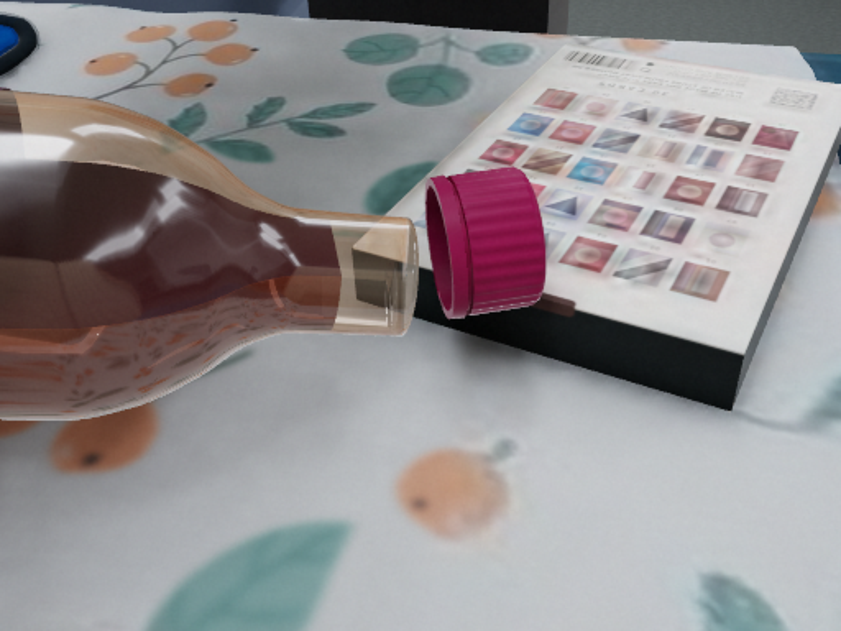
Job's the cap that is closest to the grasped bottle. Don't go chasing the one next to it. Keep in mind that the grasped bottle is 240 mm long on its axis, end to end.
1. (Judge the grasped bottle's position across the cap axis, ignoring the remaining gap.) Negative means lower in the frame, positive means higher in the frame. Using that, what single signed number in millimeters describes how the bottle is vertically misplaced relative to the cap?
-4.7 mm

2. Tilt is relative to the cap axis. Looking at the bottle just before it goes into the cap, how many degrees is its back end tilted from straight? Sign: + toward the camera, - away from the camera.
+8°

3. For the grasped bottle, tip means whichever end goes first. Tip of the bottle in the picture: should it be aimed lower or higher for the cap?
higher
